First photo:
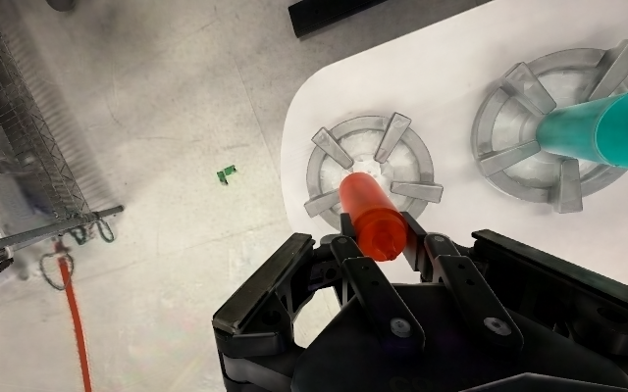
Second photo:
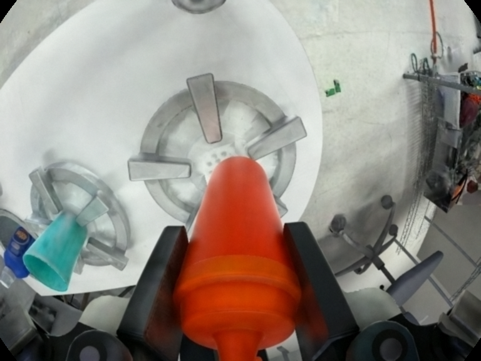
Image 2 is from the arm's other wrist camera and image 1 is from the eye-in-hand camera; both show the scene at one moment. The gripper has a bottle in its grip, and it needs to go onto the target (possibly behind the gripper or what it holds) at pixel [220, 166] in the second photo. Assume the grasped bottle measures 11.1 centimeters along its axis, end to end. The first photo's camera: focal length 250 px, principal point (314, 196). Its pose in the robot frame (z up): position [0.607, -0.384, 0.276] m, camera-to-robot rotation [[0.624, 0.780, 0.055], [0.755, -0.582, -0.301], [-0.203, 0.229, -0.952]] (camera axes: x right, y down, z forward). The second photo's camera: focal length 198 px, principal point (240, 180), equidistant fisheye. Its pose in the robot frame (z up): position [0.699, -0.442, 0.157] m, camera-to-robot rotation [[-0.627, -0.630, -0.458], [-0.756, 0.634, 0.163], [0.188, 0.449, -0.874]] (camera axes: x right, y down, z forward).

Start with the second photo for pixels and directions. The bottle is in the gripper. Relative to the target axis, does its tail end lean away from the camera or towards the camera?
towards
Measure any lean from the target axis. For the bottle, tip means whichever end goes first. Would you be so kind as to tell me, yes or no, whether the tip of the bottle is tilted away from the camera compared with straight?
Yes
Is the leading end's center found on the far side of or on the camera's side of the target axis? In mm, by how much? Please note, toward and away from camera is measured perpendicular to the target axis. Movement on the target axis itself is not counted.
1.3 mm to the camera's side
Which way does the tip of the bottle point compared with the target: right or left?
Right
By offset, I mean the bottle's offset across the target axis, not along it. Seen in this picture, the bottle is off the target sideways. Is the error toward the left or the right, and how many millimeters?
Toward the right, 8.3 mm
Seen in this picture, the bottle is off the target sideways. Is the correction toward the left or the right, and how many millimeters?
Toward the left, 8.3 mm
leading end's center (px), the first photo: (358, 190)
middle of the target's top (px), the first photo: (367, 180)
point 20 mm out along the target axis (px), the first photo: (367, 184)
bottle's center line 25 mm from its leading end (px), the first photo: (362, 199)
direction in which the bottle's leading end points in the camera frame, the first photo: [0.02, -0.30, 0.95]
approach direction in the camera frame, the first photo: [0.20, -0.23, 0.95]
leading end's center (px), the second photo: (238, 183)
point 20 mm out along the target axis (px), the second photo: (223, 177)
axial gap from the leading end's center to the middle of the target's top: 36.7 mm
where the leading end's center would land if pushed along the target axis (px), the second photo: (230, 161)
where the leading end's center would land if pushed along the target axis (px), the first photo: (359, 183)
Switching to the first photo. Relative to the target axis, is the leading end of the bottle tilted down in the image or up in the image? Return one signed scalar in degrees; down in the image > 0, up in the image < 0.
-4
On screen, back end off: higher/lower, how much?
Lower, 4°
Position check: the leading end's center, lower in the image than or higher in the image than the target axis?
lower
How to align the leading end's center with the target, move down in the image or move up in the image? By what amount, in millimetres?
3.3 mm up
